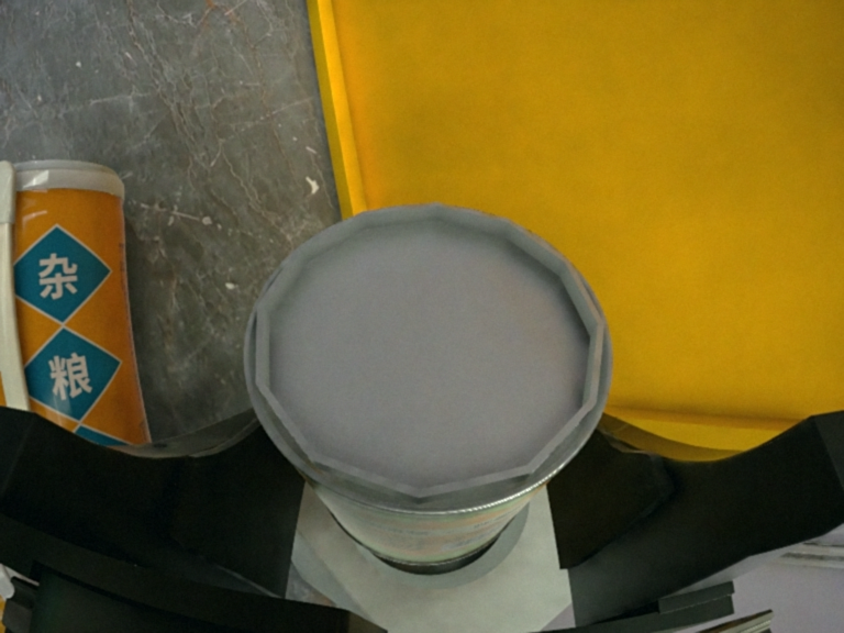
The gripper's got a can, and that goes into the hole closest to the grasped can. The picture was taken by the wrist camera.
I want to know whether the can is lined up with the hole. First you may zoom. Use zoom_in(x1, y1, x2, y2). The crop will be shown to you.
zoom_in(230, 243, 620, 633)
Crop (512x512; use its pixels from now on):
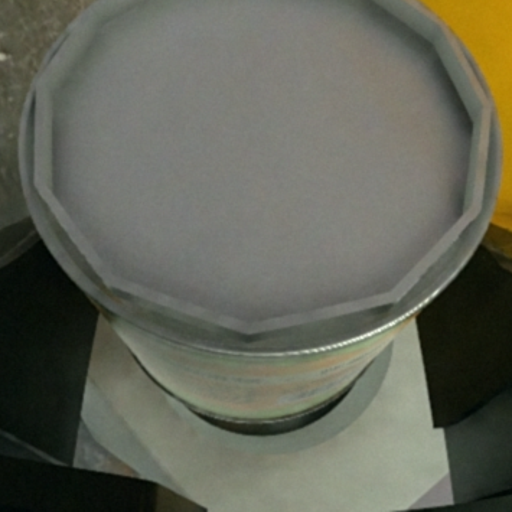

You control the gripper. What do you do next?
Swing the can's tail end 6 degrees to the right and 19 degrees toward the bottom of the picture, pivoting on its leading end. Shift the can 9.4 mm to the right and 17.3 mm toward the bottom of the picture. Then push it straight in.

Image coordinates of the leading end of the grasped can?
(254, 284)

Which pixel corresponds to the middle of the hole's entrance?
(275, 337)

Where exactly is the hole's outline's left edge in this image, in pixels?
(149, 336)

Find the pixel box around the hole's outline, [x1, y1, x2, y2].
[149, 215, 393, 454]

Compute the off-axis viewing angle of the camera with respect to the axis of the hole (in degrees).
11

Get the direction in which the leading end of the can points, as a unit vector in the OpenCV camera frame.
[-0.01, 0.61, 0.79]

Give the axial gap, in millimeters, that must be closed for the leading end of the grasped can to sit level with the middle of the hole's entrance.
Can't tell exactly when looking along the axis: probably 13 to 33 mm. A look from the side would help.

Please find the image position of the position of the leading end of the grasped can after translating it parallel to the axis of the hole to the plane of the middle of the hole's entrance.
(245, 283)
